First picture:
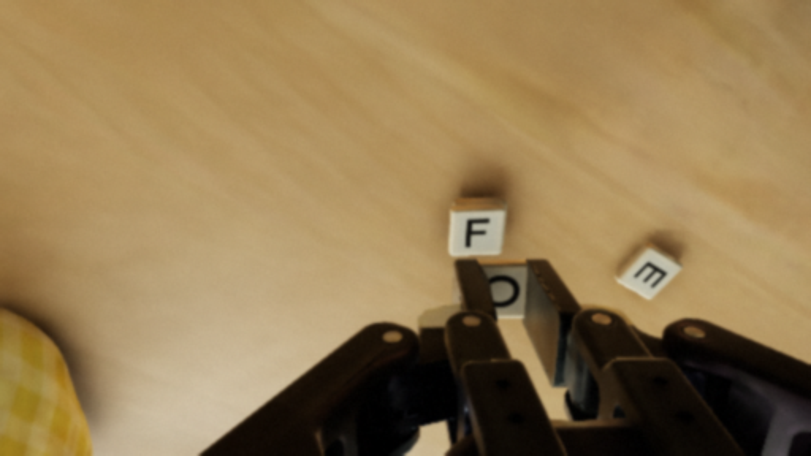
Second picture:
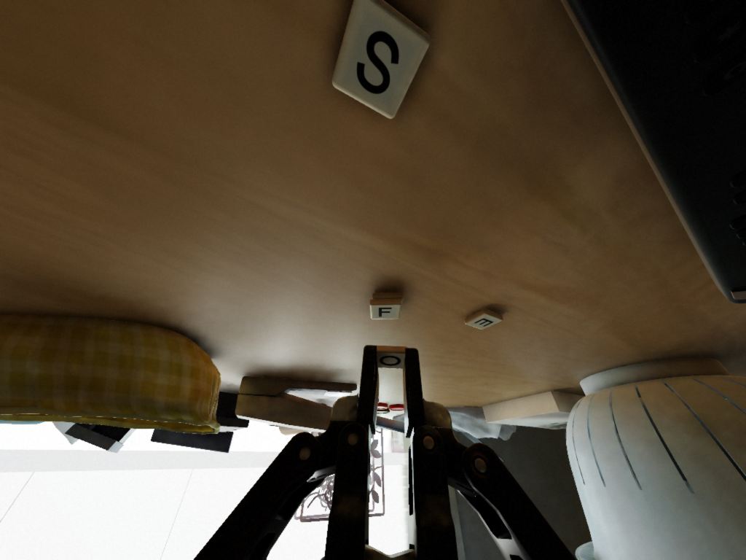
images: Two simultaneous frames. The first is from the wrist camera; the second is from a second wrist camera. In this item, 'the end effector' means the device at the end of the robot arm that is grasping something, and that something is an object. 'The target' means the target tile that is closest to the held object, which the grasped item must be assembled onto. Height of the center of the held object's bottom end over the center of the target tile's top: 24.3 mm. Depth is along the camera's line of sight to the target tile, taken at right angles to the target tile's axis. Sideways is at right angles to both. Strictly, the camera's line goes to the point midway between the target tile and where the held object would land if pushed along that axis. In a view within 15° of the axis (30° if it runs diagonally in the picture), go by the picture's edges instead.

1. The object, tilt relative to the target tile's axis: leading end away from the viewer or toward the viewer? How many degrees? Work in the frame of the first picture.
away, 11 degrees
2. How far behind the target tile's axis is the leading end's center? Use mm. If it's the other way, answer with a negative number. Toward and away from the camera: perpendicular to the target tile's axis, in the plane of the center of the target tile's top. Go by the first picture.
+5.4
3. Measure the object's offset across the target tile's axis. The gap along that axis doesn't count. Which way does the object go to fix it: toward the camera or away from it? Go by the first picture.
Toward the camera, 5.4 mm.
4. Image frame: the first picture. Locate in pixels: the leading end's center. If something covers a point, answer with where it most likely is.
(498, 285)
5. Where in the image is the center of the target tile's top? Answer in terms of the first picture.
(477, 233)
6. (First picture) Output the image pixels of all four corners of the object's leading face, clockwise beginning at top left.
(469, 258), (530, 257), (525, 312), (466, 313)
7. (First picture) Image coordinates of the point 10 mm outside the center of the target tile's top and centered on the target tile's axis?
(483, 248)
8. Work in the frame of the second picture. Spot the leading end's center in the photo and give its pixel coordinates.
(390, 354)
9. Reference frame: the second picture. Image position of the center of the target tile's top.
(385, 312)
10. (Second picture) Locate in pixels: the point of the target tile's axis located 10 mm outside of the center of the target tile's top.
(385, 327)
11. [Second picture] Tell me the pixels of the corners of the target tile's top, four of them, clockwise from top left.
(369, 304), (401, 303), (399, 319), (370, 319)
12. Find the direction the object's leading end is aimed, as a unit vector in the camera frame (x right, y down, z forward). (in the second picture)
[0.06, -0.67, 0.74]
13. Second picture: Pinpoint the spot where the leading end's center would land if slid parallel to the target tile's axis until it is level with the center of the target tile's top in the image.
(388, 316)
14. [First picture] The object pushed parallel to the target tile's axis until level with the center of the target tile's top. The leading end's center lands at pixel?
(482, 245)
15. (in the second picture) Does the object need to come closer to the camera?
Yes.
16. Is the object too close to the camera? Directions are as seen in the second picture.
No.
